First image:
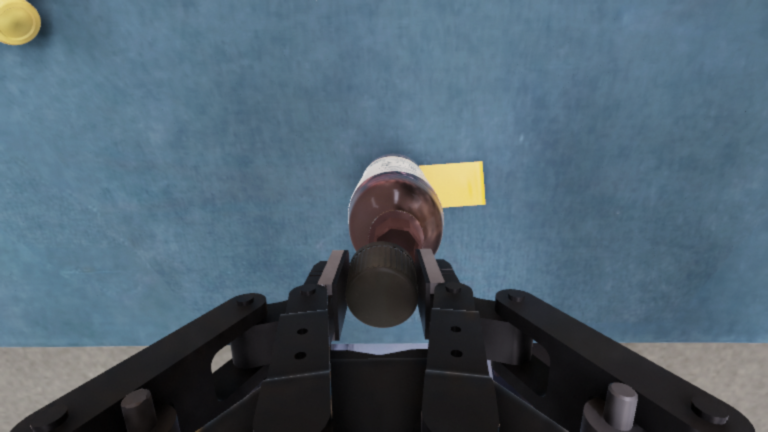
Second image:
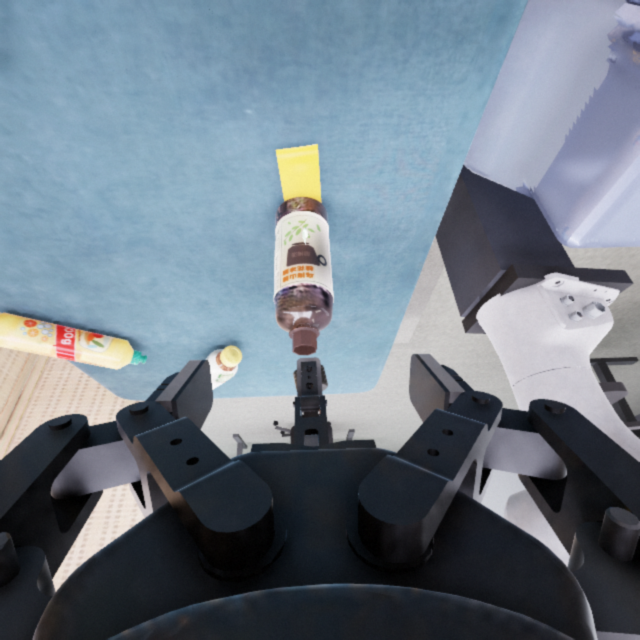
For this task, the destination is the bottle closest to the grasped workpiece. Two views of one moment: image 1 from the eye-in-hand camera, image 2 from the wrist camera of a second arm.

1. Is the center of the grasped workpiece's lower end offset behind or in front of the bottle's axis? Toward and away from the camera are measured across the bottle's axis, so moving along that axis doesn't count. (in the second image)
behind
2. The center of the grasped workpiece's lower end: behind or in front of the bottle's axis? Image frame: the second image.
behind
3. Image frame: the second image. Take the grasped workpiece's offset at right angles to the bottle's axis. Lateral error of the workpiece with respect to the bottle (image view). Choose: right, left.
Right
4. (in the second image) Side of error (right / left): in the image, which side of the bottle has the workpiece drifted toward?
Right
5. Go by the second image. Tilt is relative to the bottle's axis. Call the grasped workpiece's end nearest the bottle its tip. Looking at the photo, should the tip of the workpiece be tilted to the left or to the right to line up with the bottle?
To the right.
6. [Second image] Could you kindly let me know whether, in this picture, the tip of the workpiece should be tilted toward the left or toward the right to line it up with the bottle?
The tip should be tilted toward the right.
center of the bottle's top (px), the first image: (396, 249)
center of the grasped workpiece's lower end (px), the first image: (382, 271)
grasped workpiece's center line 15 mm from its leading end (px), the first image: (382, 292)
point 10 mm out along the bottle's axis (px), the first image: (397, 256)
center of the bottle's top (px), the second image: (304, 350)
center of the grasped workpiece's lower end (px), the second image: (308, 370)
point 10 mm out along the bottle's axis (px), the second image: (304, 359)
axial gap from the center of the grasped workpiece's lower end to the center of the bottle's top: 19.2 mm
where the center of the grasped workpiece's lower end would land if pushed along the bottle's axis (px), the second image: (308, 353)
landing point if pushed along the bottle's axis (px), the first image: (383, 256)
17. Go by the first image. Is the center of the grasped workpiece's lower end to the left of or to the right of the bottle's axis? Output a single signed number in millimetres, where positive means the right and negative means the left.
-6.7
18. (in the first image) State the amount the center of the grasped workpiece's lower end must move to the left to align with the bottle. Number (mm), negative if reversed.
-6.7
